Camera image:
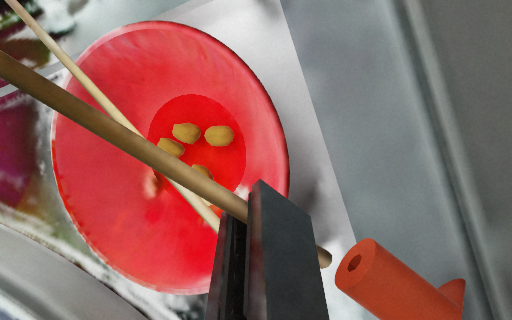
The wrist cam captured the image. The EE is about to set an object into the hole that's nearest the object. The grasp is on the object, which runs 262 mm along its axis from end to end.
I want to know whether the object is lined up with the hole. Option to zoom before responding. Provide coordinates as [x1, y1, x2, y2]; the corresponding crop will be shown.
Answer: [280, 220, 380, 320]
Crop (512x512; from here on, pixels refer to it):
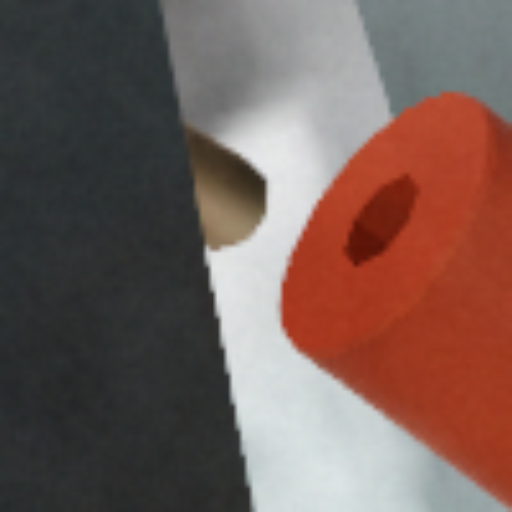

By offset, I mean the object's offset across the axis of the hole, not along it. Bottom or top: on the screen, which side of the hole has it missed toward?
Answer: bottom

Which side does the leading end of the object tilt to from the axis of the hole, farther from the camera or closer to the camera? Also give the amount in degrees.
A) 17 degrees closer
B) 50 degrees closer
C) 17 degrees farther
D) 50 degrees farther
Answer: C

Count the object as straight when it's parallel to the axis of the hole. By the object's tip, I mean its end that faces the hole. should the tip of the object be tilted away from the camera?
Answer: no

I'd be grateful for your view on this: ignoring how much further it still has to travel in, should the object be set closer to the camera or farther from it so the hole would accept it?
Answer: farther

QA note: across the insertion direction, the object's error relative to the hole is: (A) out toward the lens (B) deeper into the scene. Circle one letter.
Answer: A

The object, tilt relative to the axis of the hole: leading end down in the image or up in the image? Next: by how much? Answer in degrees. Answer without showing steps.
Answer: up, 4 degrees
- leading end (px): (243, 213)
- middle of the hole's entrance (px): (381, 219)
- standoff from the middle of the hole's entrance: 10.2 mm
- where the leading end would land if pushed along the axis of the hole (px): (354, 296)
